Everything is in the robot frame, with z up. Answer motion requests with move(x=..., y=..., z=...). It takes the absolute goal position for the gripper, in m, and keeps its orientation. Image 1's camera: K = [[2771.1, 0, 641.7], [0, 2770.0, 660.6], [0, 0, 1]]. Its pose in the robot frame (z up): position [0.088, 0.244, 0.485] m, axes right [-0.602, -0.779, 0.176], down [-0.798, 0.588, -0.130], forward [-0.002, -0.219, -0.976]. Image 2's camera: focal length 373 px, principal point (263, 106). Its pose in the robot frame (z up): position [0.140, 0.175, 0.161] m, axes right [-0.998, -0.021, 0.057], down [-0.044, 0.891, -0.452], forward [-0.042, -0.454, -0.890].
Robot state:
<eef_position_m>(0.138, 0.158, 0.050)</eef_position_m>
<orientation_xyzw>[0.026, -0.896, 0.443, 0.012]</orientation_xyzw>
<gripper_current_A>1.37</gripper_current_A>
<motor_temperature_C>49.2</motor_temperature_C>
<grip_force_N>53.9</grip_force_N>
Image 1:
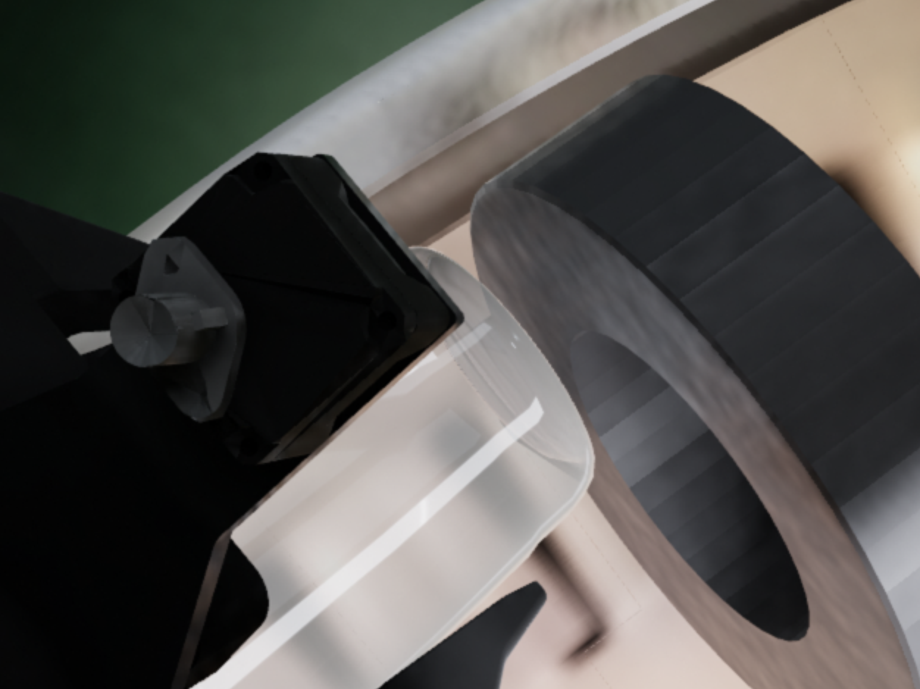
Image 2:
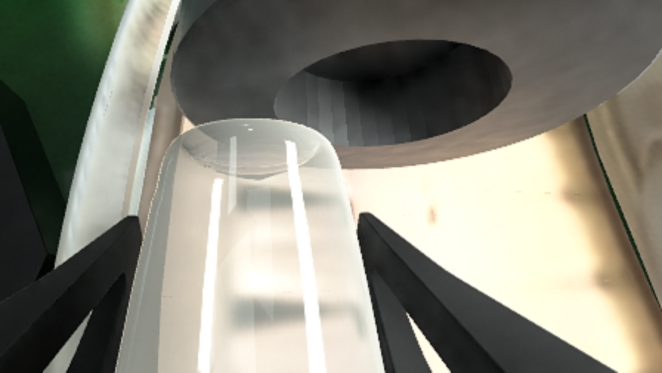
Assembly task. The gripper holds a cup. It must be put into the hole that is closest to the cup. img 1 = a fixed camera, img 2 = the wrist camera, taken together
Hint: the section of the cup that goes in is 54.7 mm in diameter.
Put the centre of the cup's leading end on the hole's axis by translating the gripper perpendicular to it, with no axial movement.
move(x=0.104, y=0.158, z=0.068)
